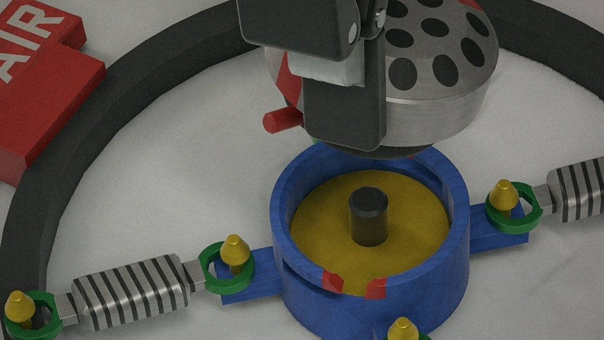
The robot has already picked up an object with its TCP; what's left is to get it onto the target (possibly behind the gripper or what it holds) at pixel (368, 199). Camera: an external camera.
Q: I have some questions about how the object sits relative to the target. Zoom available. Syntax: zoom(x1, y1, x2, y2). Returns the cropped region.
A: zoom(190, 0, 500, 310)
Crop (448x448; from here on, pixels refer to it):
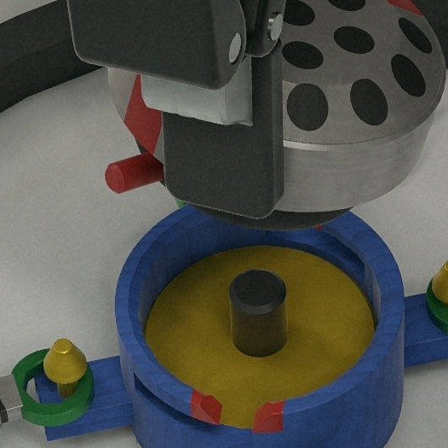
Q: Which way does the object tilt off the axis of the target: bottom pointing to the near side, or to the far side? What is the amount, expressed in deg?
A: 8° to the near side
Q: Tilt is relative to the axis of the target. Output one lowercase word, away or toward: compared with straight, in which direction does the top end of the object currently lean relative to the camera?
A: away
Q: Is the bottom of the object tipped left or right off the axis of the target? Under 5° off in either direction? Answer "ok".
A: left
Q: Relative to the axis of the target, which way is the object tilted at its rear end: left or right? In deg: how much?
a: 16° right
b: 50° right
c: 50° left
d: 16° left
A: a
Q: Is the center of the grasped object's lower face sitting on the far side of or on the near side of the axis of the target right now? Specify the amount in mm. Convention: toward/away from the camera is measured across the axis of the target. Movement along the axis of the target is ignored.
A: 0.0 mm
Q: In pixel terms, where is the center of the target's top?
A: [257, 287]
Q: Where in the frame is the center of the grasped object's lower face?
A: [251, 149]
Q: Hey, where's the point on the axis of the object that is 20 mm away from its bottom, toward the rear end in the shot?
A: [275, 72]
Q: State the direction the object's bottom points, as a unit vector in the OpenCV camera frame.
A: [-0.21, 0.72, 0.67]
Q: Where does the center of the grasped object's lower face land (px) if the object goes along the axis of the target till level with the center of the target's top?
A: [258, 287]
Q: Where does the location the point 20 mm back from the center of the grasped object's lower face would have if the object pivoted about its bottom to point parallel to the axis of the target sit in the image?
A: [247, 80]
